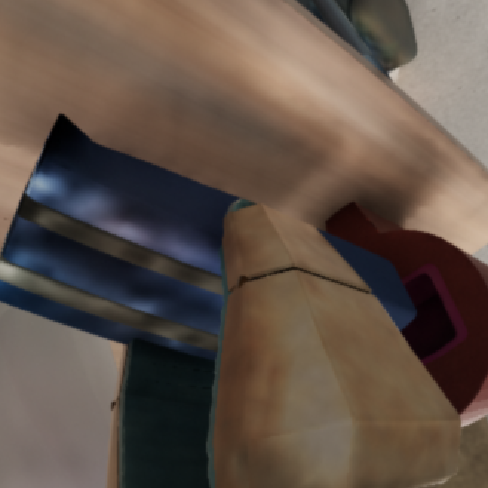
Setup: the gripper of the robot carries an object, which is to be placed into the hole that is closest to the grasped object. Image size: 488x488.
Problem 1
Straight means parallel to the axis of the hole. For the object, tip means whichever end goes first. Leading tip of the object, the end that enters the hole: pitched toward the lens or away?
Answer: Toward the lens
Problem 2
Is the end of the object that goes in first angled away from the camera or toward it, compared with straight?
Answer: toward
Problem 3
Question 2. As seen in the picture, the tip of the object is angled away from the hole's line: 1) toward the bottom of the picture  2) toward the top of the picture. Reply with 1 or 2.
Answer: 1
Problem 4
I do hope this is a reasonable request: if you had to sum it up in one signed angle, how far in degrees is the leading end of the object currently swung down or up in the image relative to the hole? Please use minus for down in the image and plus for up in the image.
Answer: -6°
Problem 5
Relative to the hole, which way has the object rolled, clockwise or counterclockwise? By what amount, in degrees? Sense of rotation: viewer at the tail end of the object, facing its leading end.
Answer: Counterclockwise, 9 degrees
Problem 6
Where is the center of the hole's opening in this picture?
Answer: [389, 334]
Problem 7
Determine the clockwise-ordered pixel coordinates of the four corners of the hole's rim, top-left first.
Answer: [329, 330], [427, 270], [459, 338], [352, 394]
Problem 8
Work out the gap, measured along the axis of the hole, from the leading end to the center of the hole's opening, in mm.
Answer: 23.8 mm
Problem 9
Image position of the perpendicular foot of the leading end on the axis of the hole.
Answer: [362, 330]
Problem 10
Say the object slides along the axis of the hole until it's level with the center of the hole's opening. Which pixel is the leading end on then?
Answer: [389, 334]
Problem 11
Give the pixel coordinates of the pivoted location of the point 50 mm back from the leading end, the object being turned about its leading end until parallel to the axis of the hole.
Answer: [281, 316]
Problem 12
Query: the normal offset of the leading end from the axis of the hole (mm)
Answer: 0.5 mm
